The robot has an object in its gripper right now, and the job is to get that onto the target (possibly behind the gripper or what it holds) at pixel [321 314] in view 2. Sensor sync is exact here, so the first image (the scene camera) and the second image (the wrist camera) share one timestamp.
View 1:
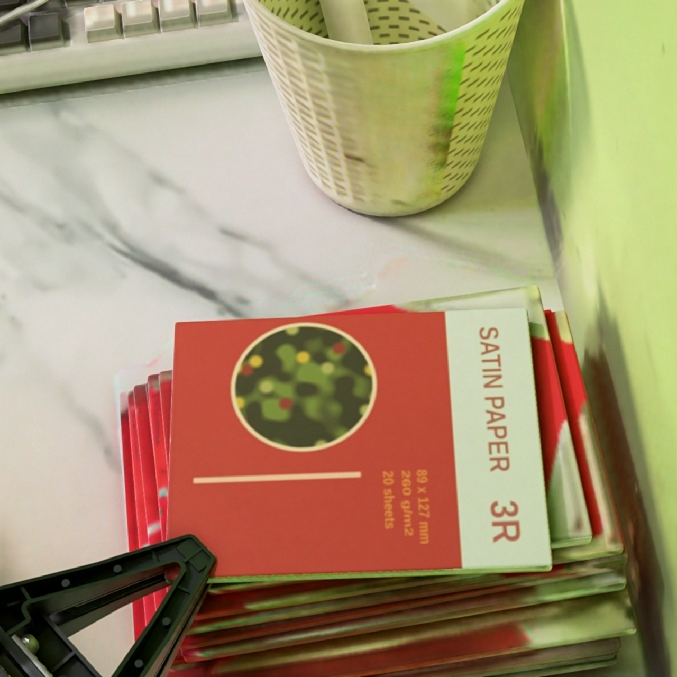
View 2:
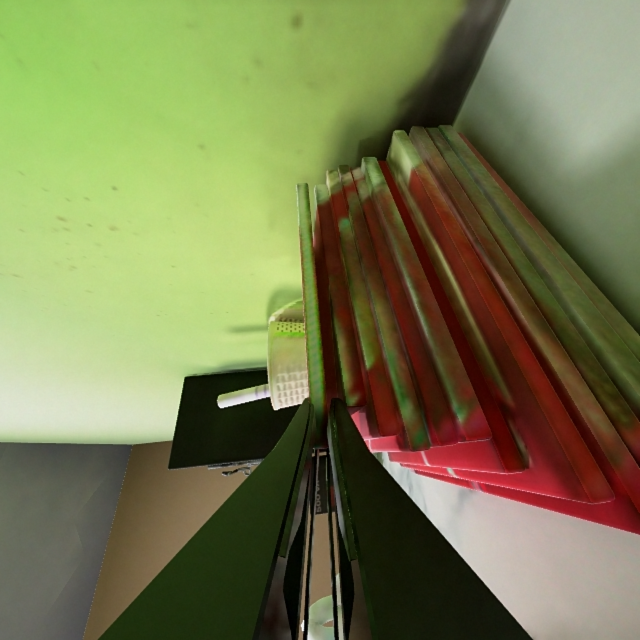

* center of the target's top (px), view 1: (380, 429)
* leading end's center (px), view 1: (354, 444)
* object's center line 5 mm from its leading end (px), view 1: (354, 439)
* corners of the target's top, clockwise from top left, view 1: (184, 330), (538, 282), (594, 537), (205, 590)
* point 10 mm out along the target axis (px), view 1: (379, 418)
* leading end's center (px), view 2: (315, 323)
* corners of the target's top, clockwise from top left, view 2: (314, 183), (346, 408), (327, 426), (312, 281)
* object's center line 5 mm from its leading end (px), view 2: (308, 324)
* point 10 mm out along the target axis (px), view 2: (307, 315)
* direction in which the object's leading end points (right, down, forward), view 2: [1.00, -0.06, 0.06]
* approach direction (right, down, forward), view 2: [0.99, -0.07, 0.08]
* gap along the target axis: 5.2 mm
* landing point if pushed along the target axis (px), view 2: (323, 323)
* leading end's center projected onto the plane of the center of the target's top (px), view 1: (355, 450)
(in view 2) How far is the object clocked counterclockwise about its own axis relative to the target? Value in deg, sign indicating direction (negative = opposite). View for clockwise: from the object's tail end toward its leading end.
-5.7
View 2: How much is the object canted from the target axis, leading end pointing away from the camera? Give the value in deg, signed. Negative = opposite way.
-1.4
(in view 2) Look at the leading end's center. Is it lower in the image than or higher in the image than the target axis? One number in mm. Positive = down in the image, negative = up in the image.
5.9
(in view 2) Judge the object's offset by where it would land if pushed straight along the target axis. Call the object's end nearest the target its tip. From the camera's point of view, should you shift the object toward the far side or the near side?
The far side
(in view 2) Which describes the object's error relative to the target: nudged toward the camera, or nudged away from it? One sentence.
It's nudged toward the camera.
